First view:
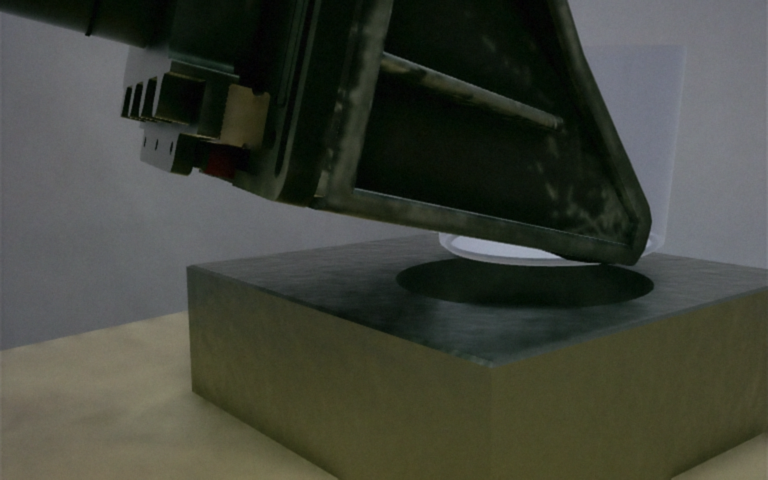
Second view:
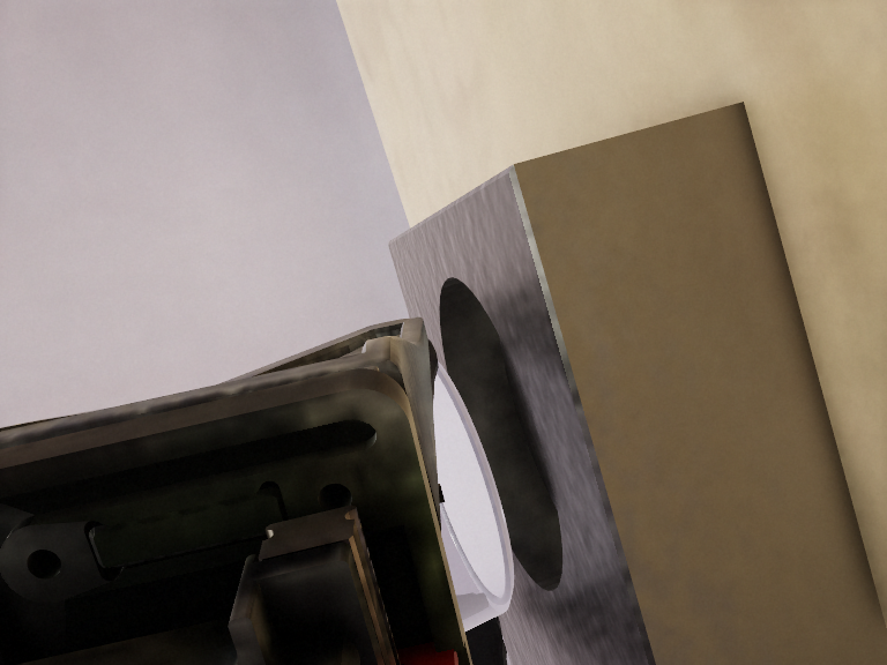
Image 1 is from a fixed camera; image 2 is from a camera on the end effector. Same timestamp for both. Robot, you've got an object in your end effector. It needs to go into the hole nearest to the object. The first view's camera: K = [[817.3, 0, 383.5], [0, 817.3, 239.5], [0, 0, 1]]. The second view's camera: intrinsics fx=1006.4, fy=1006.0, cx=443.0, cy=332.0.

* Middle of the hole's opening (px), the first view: (521, 278)
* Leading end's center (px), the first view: (549, 245)
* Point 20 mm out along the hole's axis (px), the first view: (523, 188)
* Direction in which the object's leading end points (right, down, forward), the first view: [0.04, 0.98, 0.17]
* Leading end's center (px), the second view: (461, 474)
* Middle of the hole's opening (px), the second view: (494, 433)
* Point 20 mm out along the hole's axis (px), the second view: (384, 469)
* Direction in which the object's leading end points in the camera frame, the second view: [0.93, -0.29, 0.23]
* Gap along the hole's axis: 4.2 mm
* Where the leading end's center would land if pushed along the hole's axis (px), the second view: (481, 467)
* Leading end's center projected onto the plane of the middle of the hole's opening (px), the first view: (548, 262)
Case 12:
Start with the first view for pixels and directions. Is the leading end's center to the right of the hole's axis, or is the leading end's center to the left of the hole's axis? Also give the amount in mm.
6.1 mm right
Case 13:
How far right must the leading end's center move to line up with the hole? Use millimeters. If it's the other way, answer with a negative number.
-6.1
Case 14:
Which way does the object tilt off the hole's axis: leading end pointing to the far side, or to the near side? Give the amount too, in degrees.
1° to the far side
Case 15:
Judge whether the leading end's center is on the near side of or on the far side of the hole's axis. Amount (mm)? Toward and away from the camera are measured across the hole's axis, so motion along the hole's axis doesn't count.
20.6 mm to the far side
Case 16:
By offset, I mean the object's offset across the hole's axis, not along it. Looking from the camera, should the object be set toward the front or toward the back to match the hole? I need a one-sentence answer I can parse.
It should be set toward the front.
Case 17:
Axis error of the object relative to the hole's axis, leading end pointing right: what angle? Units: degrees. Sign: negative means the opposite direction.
1
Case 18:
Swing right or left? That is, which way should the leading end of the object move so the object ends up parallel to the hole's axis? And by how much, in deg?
1° left
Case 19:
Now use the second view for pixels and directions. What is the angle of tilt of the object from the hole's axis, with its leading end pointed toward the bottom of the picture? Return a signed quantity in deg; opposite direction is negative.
-1
